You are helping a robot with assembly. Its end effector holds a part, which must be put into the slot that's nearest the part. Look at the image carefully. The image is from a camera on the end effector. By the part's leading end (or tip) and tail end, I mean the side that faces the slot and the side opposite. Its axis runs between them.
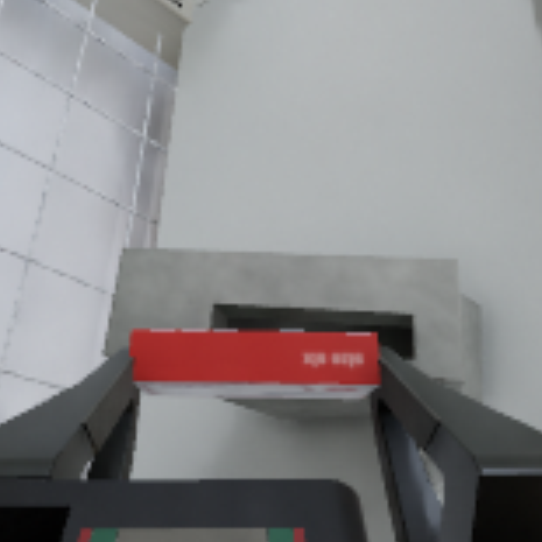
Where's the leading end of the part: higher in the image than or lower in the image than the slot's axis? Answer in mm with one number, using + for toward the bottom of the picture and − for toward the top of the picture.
14.1
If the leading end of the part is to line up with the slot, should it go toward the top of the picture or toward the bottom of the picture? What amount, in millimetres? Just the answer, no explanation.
up, 14.1 mm
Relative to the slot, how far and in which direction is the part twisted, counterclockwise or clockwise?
It's twisted 4.5° counterclockwise.
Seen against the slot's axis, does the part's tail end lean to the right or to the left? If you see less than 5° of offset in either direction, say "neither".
right
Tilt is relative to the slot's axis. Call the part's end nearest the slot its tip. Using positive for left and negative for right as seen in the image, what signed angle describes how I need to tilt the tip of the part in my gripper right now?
-10.6°
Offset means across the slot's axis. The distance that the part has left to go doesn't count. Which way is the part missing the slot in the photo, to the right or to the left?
It's missing it to the left.
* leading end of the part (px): (254, 374)
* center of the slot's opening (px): (309, 330)
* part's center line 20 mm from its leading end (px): (254, 365)
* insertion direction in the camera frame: [0.20, 0.48, 0.85]
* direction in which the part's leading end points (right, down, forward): [0.01, 0.48, 0.88]
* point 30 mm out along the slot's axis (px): (296, 309)
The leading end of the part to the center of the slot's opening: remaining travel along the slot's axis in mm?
Hard to tell when looking along the axis: probably 4 to 28 mm. A side view would settle it.
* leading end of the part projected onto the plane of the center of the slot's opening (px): (258, 378)
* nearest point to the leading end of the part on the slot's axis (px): (306, 325)
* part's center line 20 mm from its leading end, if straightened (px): (241, 365)
